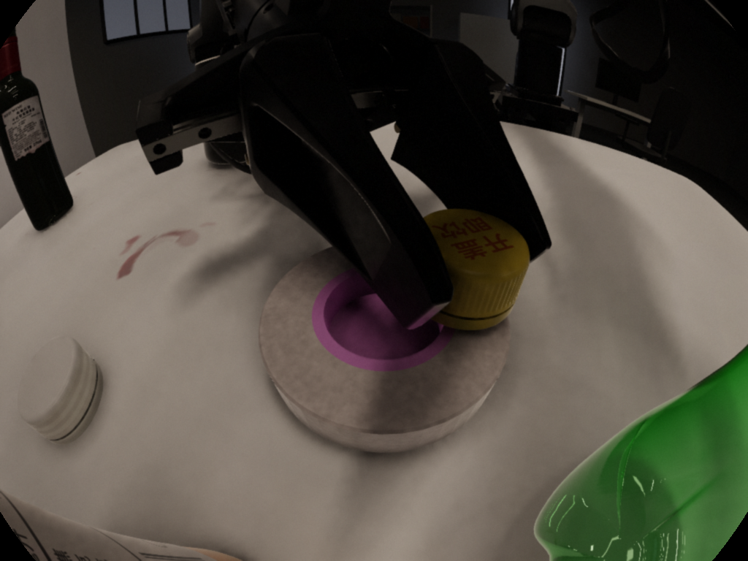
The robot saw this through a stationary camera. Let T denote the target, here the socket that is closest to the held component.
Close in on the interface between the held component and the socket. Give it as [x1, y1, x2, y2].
[240, 100, 640, 500]
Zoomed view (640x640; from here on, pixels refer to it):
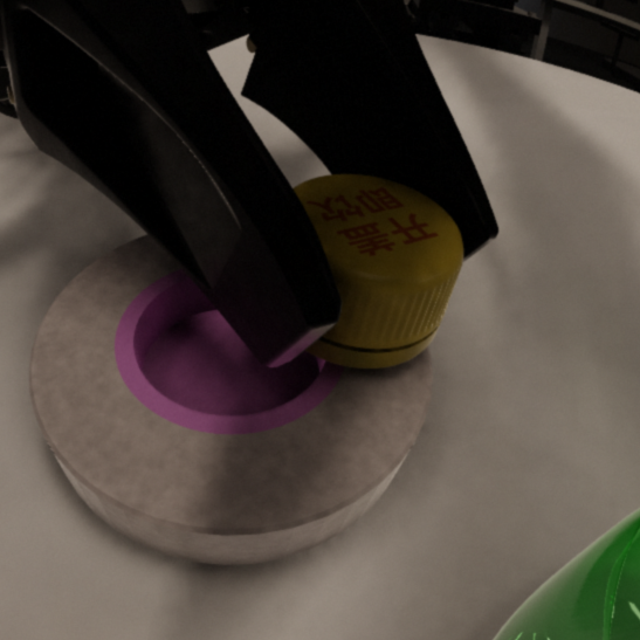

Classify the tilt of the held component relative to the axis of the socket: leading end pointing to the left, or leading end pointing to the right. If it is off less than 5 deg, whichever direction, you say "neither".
neither

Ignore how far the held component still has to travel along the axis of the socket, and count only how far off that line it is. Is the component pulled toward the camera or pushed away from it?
pushed

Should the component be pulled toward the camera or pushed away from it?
pulled

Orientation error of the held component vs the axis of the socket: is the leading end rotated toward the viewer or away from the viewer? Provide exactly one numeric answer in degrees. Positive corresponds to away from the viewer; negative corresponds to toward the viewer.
0
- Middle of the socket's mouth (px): [230, 333]
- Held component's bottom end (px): [354, 299]
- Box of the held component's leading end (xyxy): [265, 245, 438, 369]
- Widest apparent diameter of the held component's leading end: 176 px
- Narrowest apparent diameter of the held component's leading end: 120 px
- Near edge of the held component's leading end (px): [353, 368]
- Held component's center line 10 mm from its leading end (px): [365, 253]
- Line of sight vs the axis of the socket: 43 deg
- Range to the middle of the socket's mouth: 8.1 cm
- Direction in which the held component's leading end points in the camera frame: [0.00, 0.74, 0.67]
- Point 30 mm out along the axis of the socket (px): [231, 172]
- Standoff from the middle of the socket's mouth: 3.7 mm
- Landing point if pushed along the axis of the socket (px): [350, 314]
